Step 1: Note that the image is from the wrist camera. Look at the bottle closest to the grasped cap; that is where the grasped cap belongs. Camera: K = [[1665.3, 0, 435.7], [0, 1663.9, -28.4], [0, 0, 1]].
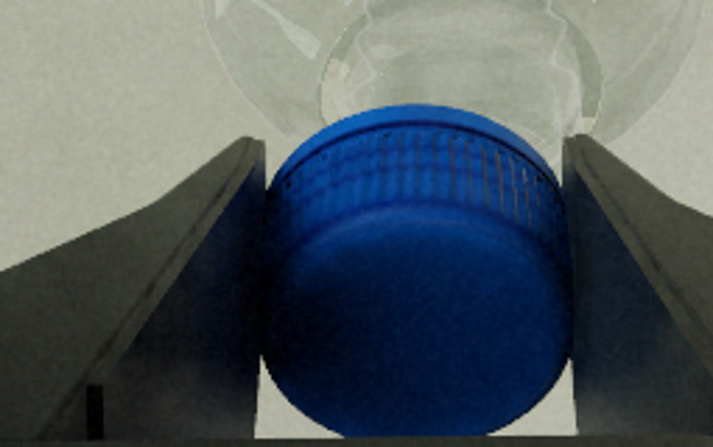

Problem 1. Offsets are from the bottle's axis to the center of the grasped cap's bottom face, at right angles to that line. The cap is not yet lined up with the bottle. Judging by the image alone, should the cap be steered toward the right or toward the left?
Toward the right
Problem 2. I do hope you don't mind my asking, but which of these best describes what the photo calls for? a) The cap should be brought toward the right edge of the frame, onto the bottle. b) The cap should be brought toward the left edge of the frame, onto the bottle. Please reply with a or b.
a
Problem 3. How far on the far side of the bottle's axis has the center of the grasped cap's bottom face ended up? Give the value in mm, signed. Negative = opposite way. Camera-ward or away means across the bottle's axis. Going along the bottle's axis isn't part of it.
0.1
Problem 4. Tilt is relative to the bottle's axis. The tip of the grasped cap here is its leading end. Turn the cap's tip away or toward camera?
toward
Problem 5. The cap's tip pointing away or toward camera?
away
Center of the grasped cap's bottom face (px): [414, 229]
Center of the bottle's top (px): [466, 199]
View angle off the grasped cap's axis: 39 degrees
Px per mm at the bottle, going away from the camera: 7.0
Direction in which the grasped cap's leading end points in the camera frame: [-0.03, -0.51, 0.86]
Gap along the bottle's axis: 4.2 mm
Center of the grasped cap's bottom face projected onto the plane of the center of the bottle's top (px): [413, 201]
